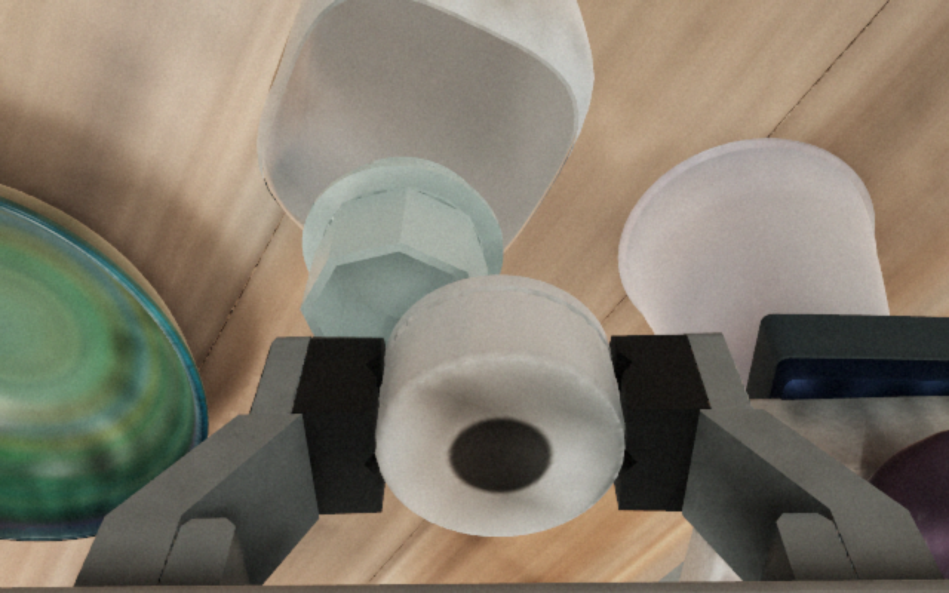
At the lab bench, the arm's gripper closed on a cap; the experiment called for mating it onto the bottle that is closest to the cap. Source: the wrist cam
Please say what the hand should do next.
Tilt the cap's back end 4.4 degrees farther from the camera, pivoting on its leading end. Move the cap 15 mm left and 4 mm closer to the camera. Then push it straight on.
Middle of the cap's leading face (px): (497, 367)
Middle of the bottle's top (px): (394, 317)
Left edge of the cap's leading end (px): (384, 361)
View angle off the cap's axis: 39.3 degrees
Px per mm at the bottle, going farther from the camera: 5.4
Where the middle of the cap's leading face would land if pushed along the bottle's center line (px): (497, 345)
